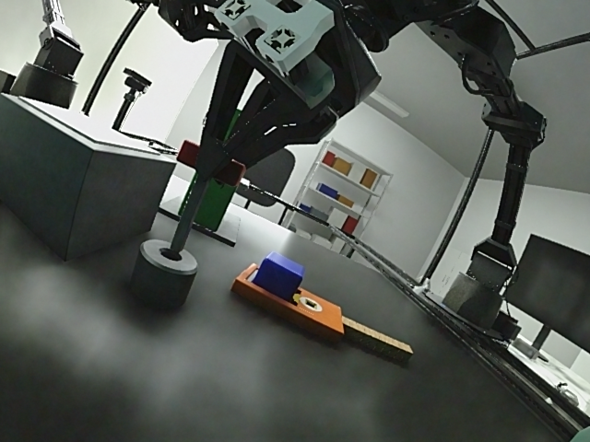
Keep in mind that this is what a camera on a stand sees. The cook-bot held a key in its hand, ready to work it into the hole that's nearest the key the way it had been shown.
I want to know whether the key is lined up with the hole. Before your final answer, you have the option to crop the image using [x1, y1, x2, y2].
[120, 190, 220, 290]
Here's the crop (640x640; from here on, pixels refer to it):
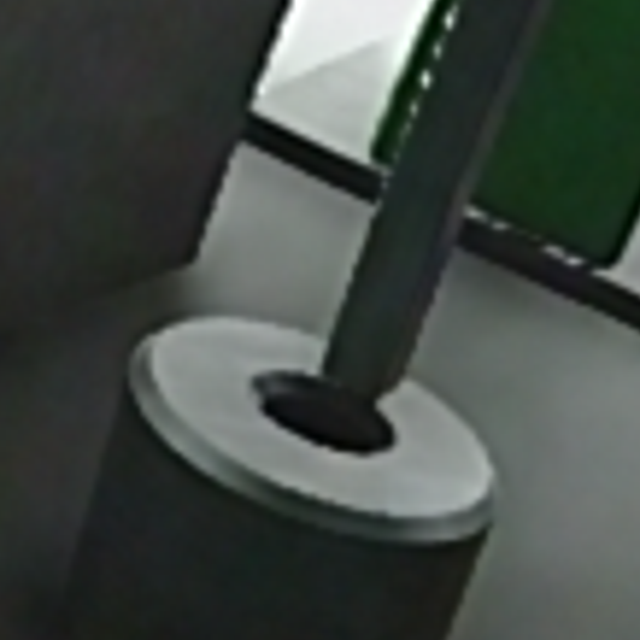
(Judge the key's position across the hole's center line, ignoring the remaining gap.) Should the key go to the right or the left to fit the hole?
It should go to the left.
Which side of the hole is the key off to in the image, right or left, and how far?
Right, 2.6 mm
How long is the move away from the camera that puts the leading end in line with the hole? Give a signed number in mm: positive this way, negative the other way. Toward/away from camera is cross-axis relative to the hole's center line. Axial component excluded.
-7.4
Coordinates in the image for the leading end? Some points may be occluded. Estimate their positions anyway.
(358, 382)
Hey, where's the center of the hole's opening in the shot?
(322, 412)
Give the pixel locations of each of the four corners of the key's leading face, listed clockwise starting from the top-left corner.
(314, 375), (341, 358), (401, 389), (375, 407)
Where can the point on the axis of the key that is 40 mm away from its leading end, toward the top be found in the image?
(482, 55)
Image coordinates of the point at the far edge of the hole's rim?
(333, 384)
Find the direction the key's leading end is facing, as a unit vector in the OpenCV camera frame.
[-0.43, 0.89, 0.12]
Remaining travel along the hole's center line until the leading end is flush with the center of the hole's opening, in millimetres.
1.7 mm
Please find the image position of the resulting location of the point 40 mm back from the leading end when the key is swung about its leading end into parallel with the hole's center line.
(490, 58)
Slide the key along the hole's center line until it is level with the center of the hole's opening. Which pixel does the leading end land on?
(353, 395)
